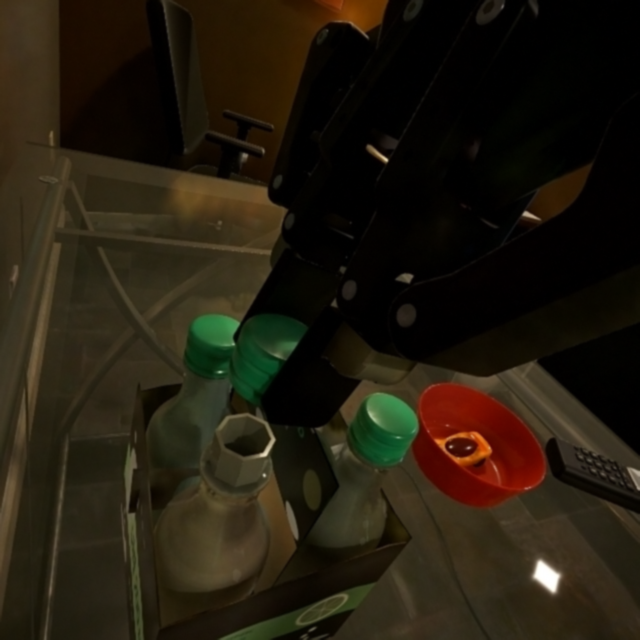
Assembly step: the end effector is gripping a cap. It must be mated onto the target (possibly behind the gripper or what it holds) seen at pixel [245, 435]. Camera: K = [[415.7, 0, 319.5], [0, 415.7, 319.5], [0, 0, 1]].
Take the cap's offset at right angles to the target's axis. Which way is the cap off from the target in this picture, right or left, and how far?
Right, 1 mm

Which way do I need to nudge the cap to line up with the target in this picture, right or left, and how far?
Left, 1 mm

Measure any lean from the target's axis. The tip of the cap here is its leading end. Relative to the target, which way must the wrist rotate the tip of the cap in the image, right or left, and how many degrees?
Right, 3 degrees

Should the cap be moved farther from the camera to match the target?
No

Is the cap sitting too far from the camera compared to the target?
Yes

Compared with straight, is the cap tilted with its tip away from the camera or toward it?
It's tilted with its tip toward the camera.

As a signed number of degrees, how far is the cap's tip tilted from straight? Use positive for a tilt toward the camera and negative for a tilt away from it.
+2°
